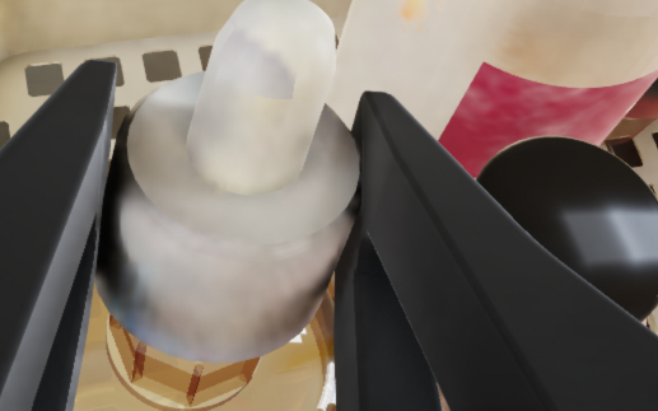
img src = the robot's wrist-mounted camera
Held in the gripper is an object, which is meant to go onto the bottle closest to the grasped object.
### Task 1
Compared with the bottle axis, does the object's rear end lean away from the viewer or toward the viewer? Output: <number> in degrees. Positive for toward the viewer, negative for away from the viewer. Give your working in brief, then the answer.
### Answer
Leading end at [211, 259]
30 mm back along its center line: [256, 47]
If it were straight, that would be at [247, 119]
The difference has a component of 79.1 px away from the viewer
At about 10.35 px/mm, that's 79.1 / 10.35 = 7.6 mm
Its rear end leans asin(7.6 / 30) = 15° that way, so its leading end points toward the viewer
Final answer: -15

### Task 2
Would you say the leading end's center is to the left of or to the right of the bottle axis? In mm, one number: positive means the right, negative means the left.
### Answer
+0.5

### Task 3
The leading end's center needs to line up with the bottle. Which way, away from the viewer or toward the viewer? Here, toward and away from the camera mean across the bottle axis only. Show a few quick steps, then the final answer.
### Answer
Leading end at [211, 259], bottle at [199, 290]
Gap along the axis ≈ 13.6 mm
Pushed straight on, it lands at [200, 303]
Its miss has a component of 12.8 px toward the viewer
Scale that way ≈ 8.35 px/mm
Offset = 12.8 / 8.35 = 1.5 mm
Final answer: Away
